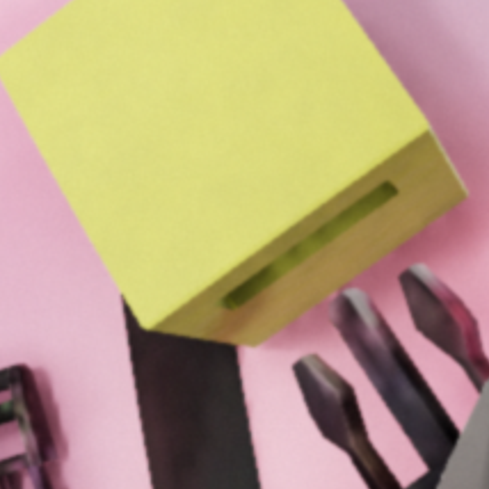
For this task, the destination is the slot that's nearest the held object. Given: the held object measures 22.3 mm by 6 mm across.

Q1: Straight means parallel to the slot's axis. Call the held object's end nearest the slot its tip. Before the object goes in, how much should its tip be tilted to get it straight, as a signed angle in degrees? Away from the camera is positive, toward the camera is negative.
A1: -3.4°

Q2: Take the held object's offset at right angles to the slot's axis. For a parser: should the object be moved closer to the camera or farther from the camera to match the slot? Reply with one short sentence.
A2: It should be moved farther from the camera.

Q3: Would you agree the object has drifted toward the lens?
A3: Yes

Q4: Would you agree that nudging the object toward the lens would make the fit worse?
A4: Yes
